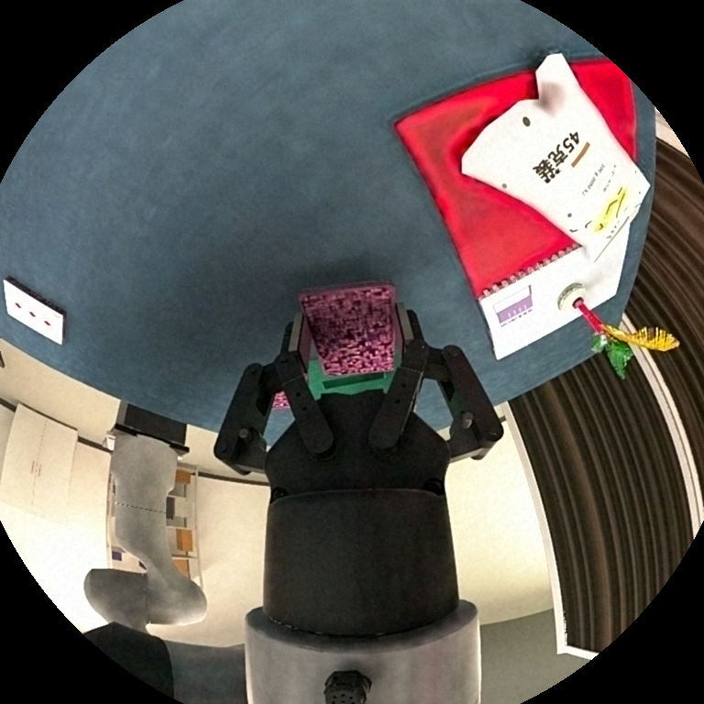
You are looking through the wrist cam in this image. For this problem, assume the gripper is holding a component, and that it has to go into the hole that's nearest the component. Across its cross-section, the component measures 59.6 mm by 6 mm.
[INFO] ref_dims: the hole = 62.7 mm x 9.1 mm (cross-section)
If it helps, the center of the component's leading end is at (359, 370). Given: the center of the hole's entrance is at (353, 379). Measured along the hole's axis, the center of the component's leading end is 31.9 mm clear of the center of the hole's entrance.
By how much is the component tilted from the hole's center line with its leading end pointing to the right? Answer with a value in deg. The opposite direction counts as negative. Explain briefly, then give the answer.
Leading end at (359, 370)
50 mm back along its center line: (352, 331)
If it were straight, that would be at (352, 334)
The difference has a component of 0.9 px to the right
At about 1.41 px/mm, that's 0.9 / 1.41 = 0.6 mm
Its back end leans asin(0.6 / 50) = 1° that way, so its leading end points to the left
Final answer: -1
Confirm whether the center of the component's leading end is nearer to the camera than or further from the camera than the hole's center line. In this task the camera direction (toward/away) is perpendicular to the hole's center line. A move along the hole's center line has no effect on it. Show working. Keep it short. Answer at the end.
Leading end at (359, 370), hole at (353, 379)
Gap along the axis ≈ 31.9 mm
Pushed straight in, it lands at (362, 387)
Its miss has a component of 9.4 px nearer to the camera
Scale that way ≈ 0.91 px/mm
Offset = 9.4 / 0.91 = 10.3 mm
Final answer: Nearer
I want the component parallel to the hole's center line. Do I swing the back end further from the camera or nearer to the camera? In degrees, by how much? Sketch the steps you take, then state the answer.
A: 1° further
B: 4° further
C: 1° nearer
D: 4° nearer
If it were straight, the component would be seen about 31° from end-on
It's seen about 35° from end-on
Its back end leans 35 - 31 = 4° further from the camera, so its leading end points nearer to the camera
Final answer: D
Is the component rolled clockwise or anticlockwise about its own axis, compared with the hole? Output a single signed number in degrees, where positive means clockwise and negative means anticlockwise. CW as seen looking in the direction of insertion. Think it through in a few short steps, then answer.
Across its leading end, its midline runs from (325, 373) to (393, 367)
Matched to the hole, that would run from (325, 376) to (392, 364)
So it's rolled about 6° clockwise
Final answer: 6
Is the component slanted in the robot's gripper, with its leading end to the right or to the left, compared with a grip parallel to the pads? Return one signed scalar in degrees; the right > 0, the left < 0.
0
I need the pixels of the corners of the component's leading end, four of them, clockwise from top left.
(325, 370), (392, 364), (393, 370), (325, 376)
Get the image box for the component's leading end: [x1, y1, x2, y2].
[325, 364, 393, 376]
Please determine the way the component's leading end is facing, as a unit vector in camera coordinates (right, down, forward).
[0.11, 0.62, 0.78]
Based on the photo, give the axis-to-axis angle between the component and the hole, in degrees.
4
